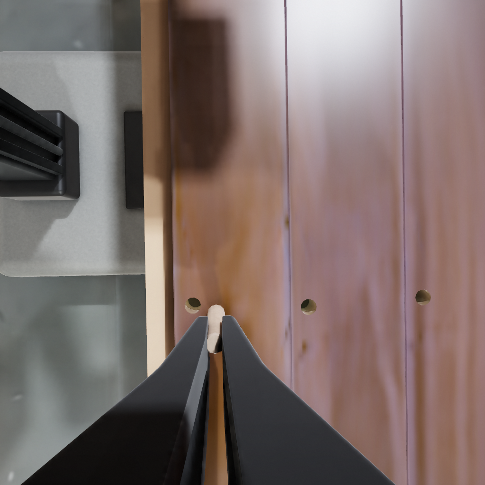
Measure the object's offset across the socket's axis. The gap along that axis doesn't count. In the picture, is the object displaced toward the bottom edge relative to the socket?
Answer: Yes
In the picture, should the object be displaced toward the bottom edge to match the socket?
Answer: No
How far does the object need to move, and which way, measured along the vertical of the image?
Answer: 1.9 mm toward the top
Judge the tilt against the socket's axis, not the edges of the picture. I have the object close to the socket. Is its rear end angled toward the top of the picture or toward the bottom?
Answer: Bottom
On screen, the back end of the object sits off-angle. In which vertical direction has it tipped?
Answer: Down
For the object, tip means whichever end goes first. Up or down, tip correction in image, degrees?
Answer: Down 5°
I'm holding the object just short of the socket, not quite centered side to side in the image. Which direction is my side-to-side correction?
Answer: Leftward.
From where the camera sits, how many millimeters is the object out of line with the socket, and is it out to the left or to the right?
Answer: 8.0 mm, to the right
